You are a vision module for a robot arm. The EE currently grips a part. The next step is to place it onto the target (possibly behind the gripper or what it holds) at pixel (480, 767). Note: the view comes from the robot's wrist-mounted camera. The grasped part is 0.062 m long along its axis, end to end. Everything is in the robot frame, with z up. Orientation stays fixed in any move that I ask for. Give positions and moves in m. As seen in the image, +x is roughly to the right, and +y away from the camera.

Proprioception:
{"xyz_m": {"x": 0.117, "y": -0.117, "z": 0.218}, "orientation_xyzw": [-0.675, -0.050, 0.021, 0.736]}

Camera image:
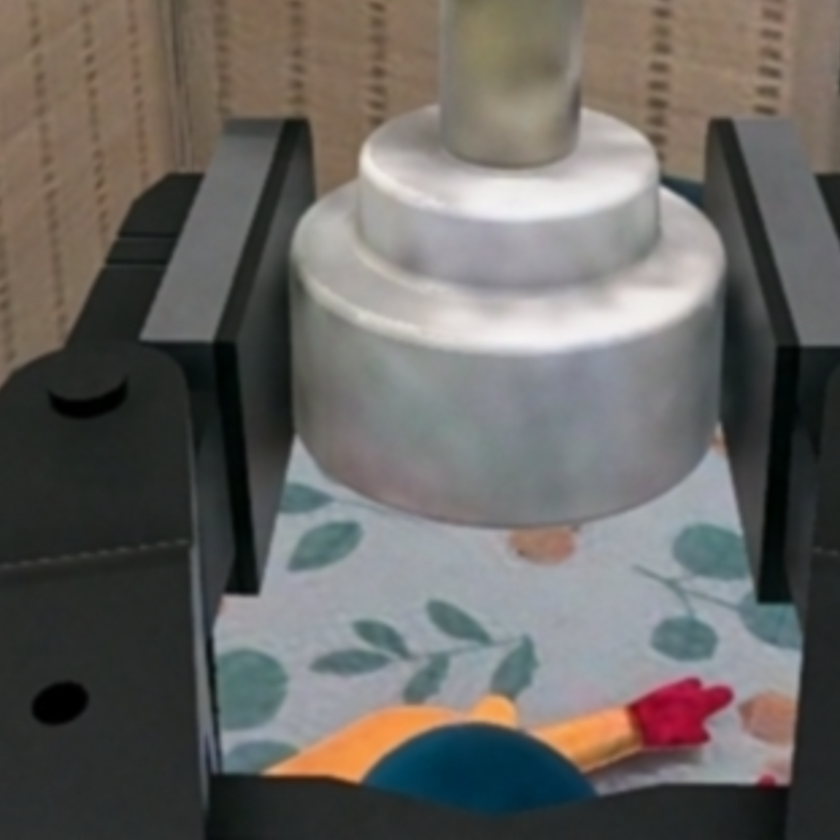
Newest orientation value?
[-0.675, -0.050, 0.021, 0.736]
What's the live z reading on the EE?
0.218
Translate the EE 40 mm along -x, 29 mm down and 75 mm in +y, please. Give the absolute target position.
{"x": 0.077, "y": -0.042, "z": 0.189}
